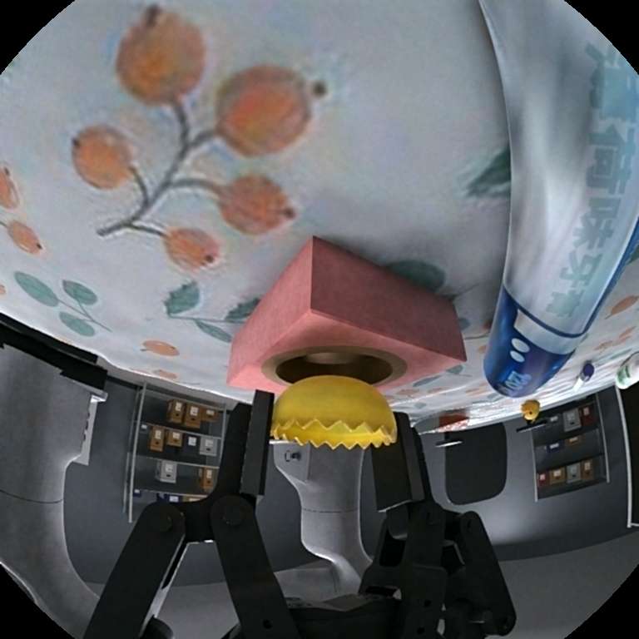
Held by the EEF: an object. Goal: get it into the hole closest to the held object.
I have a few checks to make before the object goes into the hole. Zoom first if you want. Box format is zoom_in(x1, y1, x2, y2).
zoom_in(220, 270, 420, 470)
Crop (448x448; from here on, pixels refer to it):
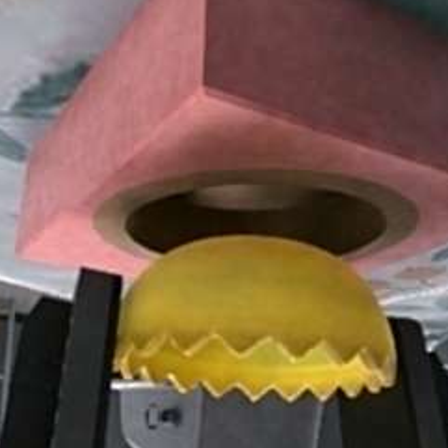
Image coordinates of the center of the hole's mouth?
[256, 234]
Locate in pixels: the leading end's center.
[256, 259]
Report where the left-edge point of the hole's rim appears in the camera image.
[127, 233]
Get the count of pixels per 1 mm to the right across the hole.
5.7
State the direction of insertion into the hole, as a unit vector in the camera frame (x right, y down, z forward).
[0.01, -0.87, 0.49]
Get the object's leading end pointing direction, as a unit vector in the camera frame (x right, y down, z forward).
[0.08, -0.83, 0.55]
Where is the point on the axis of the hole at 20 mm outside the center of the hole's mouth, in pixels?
[256, 347]
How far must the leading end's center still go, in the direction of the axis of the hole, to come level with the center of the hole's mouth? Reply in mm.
4.8 mm
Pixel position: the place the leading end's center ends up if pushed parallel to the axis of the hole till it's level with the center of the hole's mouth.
[256, 233]
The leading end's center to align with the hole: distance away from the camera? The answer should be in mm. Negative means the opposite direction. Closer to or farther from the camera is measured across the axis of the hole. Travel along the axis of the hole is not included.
0.3
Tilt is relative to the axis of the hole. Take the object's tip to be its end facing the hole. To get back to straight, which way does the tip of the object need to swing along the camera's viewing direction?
Toward the camera
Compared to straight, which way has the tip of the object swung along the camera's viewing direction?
Away from the camera
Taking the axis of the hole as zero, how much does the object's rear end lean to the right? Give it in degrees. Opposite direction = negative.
-4
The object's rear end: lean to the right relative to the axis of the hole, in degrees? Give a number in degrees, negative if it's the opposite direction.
-4
